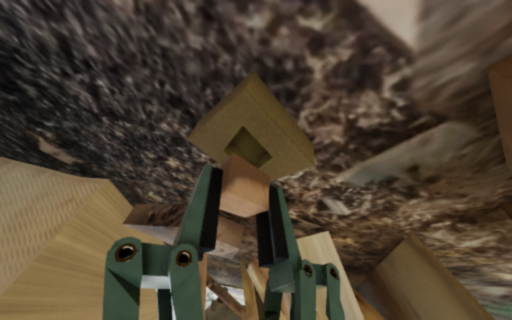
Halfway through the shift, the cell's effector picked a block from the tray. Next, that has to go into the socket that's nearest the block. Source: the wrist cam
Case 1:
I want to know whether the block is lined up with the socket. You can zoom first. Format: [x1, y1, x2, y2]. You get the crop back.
[180, 80, 360, 260]
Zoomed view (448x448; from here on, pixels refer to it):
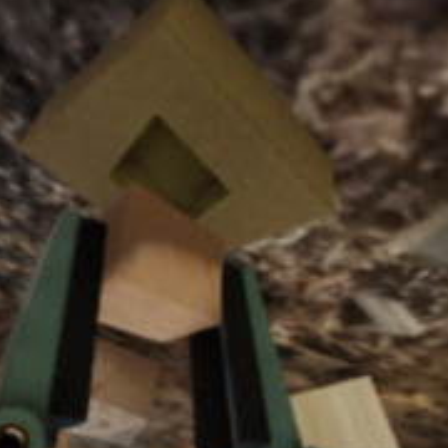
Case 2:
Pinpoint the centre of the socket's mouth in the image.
[169, 181]
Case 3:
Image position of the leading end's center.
[155, 233]
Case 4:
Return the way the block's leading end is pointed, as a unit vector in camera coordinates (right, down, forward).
[0.09, -0.84, 0.53]
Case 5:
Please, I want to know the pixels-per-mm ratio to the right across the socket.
2.7
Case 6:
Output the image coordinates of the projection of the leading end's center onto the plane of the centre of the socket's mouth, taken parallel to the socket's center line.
[173, 169]
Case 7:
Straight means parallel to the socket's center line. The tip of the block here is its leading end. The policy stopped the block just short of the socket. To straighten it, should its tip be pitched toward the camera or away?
Its tip should be pitched away from the camera.
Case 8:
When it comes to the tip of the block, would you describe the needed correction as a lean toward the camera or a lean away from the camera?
Away
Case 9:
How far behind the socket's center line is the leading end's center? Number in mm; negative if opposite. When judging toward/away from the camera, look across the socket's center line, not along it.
-7.2
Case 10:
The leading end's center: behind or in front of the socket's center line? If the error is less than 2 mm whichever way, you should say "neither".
in front
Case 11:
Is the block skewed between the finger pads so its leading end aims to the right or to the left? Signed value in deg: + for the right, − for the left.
0
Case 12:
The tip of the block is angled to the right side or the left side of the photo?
It is angled to the left side.
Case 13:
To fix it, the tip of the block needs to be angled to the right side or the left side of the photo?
It needs to be angled to the right side.
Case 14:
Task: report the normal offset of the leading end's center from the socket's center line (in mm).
7.2 mm
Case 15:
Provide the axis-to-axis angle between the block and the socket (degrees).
11°
